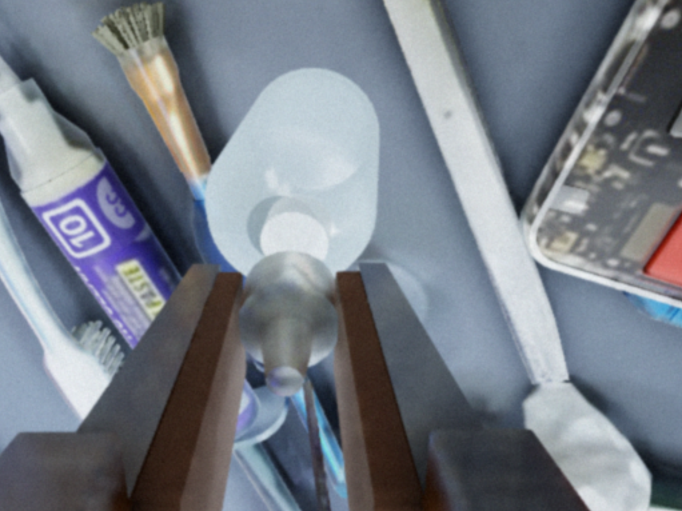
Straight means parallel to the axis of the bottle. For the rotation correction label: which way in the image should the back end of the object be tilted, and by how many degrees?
Left, 4°
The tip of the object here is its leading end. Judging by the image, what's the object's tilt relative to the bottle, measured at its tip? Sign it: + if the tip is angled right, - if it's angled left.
-4°
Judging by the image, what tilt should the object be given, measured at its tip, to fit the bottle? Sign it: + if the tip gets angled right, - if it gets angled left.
4°
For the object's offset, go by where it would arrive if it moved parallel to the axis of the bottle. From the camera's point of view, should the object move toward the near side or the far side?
Toward the near side.
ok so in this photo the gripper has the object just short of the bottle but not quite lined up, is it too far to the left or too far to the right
too far to the right
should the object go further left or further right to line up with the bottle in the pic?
further left
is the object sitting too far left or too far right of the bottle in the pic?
too far right
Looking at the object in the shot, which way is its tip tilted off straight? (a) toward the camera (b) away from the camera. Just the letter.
b
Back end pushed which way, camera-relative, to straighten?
Away from the camera.
